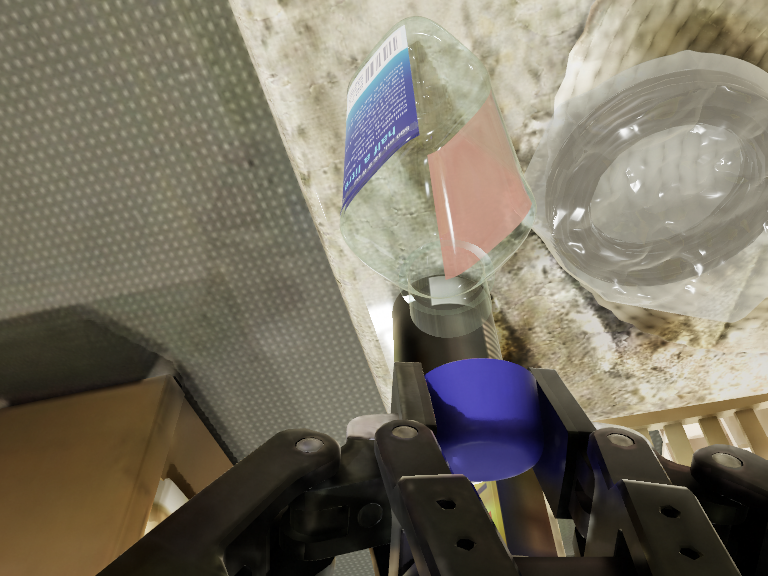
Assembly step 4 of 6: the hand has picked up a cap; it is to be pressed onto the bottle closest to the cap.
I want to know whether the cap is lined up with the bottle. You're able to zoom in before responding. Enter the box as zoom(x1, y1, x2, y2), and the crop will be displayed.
zoom(270, 200, 600, 530)
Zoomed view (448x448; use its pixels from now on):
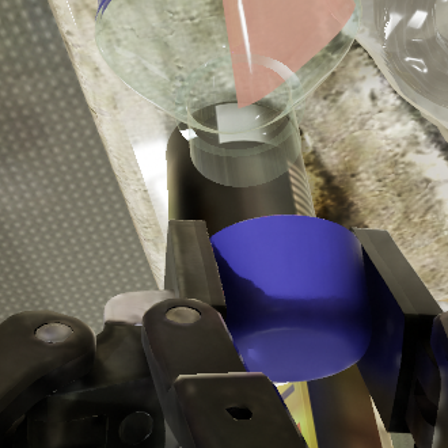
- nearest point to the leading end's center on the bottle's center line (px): (264, 278)
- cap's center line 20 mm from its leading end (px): (288, 356)
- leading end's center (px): (279, 257)
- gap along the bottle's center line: 37.4 mm
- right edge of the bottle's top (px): (301, 139)
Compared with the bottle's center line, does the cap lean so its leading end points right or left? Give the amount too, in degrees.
right, 4 degrees
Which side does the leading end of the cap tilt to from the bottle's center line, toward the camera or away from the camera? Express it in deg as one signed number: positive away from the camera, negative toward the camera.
-10
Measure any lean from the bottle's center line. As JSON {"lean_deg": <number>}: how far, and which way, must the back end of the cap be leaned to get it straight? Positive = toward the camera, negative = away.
{"lean_deg": 10}
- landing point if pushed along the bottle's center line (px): (257, 127)
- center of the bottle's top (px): (245, 148)
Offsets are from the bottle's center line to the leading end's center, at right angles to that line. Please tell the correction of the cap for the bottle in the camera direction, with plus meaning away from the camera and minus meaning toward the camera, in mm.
+5.9 mm
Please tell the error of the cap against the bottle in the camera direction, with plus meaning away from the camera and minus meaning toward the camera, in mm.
-5.9 mm
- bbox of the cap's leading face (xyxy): [197, 213, 362, 295]
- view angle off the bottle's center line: 44 degrees
